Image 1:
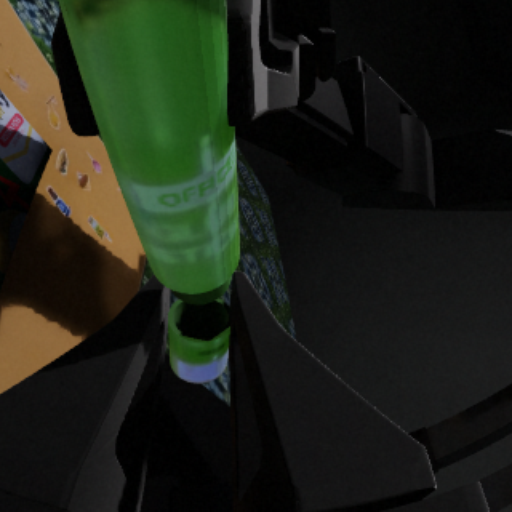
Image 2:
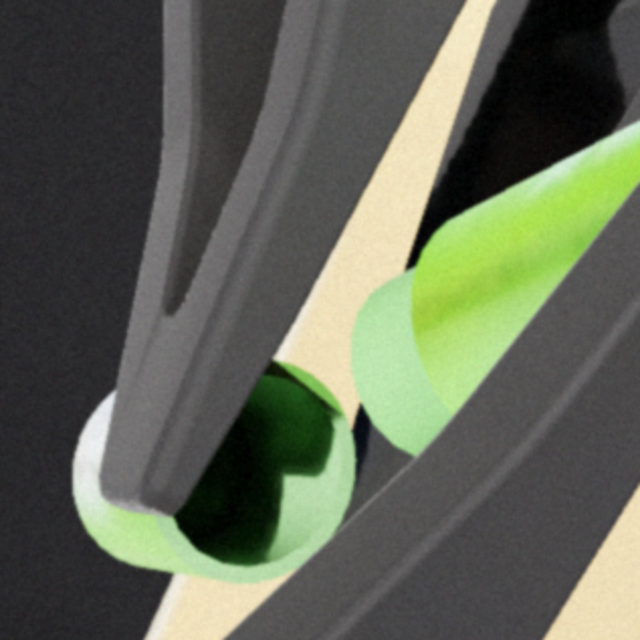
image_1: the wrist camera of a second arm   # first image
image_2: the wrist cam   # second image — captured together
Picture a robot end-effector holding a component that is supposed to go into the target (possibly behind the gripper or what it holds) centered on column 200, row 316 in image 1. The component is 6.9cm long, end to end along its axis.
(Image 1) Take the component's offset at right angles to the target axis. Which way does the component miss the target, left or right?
left

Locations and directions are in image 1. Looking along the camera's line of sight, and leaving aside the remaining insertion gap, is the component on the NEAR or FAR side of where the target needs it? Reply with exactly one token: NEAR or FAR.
NEAR

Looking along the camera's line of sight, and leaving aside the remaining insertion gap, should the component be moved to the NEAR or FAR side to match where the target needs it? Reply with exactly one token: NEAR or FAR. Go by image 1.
FAR

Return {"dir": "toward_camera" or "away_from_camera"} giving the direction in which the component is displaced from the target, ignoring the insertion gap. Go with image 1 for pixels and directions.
{"dir": "toward_camera"}

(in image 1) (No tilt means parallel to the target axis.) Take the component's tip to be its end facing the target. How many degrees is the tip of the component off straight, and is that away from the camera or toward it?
18°, away from the camera

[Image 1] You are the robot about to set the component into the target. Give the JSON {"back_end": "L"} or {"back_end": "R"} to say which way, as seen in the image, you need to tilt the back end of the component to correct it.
{"back_end": "R"}

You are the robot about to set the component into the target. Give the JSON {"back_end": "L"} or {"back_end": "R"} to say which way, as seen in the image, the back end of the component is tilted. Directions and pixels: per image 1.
{"back_end": "L"}
